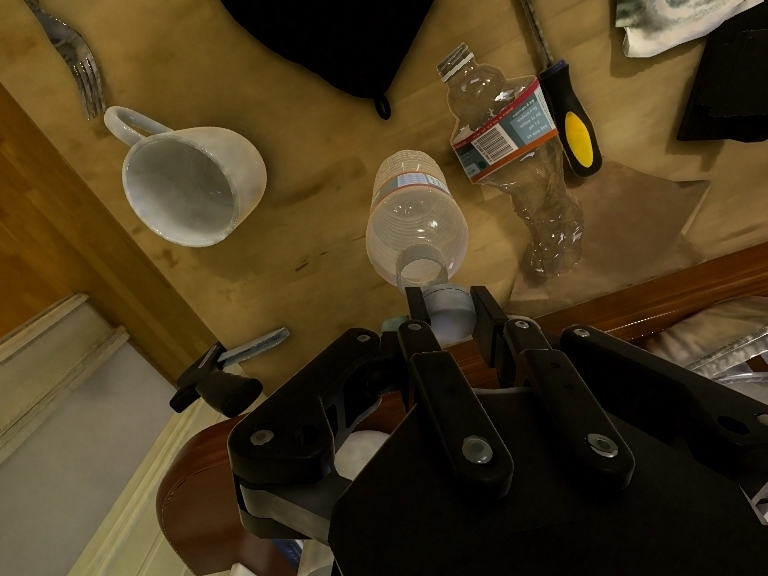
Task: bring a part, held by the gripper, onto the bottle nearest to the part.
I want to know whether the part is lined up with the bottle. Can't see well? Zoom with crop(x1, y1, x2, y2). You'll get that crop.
crop(360, 190, 530, 360)
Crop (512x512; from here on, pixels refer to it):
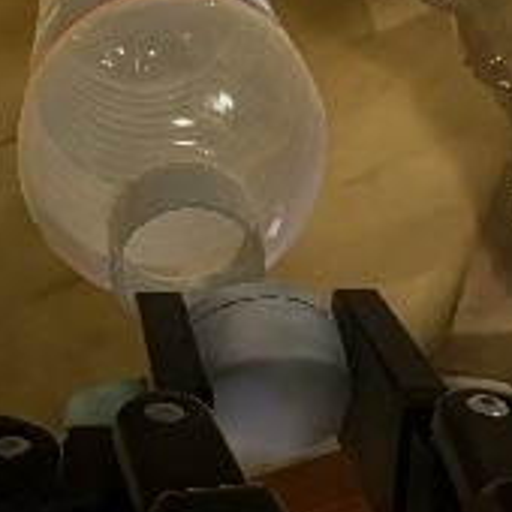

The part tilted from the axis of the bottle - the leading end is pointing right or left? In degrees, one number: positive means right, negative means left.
-1

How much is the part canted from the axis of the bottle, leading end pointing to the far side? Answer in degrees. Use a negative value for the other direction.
-15

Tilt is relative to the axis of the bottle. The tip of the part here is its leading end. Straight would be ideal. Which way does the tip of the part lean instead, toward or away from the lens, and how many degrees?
Toward the lens, 15°

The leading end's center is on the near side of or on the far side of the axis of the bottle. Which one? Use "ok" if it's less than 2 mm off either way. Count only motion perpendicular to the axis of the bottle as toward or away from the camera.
far side

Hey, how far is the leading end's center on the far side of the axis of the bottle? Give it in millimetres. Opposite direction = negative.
+7
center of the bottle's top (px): (187, 271)
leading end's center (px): (250, 339)
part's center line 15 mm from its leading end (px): (267, 413)
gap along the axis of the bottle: 13 mm
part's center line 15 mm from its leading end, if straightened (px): (263, 395)
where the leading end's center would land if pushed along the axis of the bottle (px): (241, 298)
